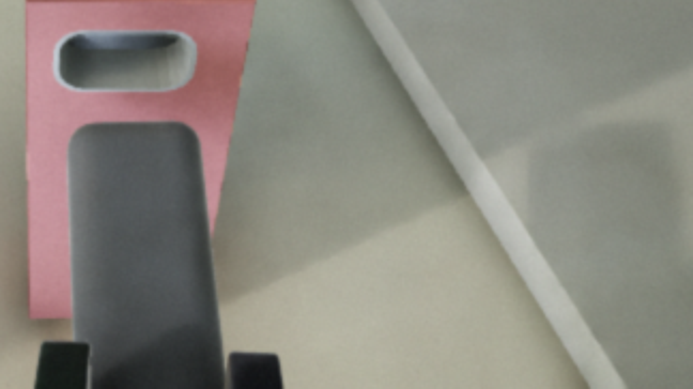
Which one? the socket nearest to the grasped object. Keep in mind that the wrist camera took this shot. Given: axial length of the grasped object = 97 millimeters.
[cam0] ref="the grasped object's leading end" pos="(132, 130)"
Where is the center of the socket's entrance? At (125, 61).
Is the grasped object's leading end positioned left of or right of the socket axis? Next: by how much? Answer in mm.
Right, 0.2 mm
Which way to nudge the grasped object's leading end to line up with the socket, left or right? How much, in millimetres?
Left, 0.2 mm
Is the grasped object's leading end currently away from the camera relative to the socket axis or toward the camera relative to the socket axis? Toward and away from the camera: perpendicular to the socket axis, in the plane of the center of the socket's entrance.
Away
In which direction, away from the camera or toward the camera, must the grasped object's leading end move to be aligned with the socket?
Toward
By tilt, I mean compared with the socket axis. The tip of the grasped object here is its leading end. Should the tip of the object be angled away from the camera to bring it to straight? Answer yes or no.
yes
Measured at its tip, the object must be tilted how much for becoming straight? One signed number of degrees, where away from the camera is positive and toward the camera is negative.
+11°
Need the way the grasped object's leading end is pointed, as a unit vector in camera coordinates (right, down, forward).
[-0.08, -0.84, 0.54]
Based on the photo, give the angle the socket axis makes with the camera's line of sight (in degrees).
45°
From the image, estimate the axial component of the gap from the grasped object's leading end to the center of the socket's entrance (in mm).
14.7 mm
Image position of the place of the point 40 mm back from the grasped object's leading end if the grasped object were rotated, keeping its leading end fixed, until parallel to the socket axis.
(147, 321)
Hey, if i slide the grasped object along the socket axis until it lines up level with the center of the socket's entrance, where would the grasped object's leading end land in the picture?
(127, 73)
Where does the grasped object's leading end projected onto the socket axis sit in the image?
(129, 119)
